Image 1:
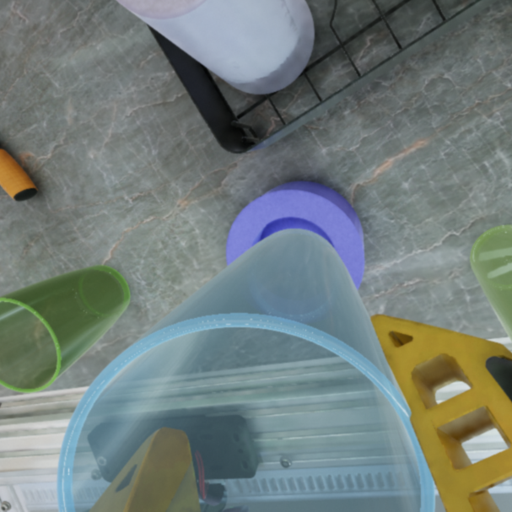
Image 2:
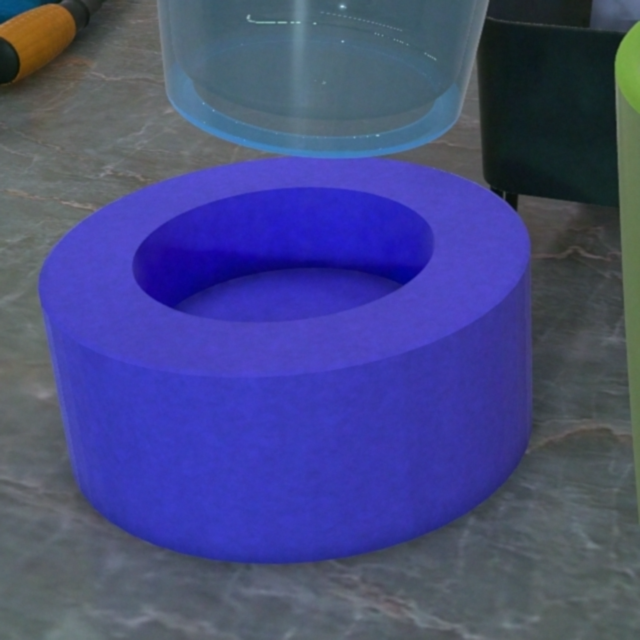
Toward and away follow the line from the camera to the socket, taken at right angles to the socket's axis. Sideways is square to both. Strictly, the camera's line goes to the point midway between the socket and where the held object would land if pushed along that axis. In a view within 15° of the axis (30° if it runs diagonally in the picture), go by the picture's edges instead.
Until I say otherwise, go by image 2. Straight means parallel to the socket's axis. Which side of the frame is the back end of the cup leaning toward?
Right

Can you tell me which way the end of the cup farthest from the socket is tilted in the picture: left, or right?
Right

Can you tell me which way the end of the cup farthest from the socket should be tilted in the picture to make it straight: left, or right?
Left

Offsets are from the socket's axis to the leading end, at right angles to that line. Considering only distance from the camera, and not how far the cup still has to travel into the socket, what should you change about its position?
Move it farther from the camera

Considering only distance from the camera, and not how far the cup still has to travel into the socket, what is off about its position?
It is too close to the camera

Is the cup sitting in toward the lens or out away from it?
in

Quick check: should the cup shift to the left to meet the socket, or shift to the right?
It should shift to the left.

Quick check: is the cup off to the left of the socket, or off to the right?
It's off to the right.

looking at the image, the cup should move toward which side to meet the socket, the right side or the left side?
the left side

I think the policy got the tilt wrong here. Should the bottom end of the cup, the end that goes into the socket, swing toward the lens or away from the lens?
toward

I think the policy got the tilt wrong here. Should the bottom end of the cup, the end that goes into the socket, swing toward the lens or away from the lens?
toward
